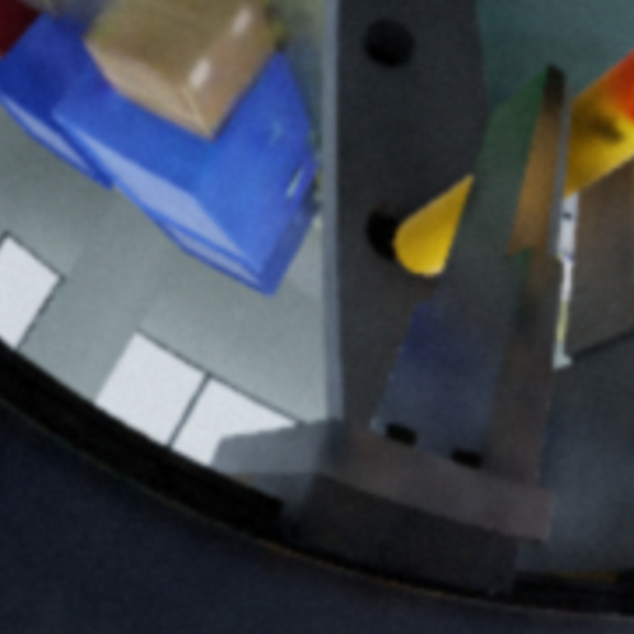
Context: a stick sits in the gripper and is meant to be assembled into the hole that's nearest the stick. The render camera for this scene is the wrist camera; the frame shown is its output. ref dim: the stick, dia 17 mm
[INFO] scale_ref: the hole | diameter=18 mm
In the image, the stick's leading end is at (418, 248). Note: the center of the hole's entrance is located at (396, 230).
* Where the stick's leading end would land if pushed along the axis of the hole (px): (412, 252)
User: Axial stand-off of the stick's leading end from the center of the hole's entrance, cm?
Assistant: Can't tell exactly at this size: roughly 0.00 to 1.10 cm. A closer look would help.
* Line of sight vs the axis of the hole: 19°
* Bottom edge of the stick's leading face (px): (420, 275)
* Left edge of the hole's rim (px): (365, 227)
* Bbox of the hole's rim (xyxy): [365, 200, 427, 260]
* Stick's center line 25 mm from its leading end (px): (471, 215)
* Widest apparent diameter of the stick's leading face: 57 px
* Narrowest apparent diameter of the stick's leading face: 44 px
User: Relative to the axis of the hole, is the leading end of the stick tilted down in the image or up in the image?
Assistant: Down
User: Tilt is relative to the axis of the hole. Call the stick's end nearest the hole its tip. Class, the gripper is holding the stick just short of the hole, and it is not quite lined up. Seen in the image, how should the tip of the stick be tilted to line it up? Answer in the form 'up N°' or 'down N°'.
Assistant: up 11°
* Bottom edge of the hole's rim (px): (395, 260)
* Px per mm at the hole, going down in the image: 3.3
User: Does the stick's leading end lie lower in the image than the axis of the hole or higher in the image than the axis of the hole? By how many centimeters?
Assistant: 0.62 cm lower
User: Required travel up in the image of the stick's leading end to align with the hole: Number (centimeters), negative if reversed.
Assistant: 0.62
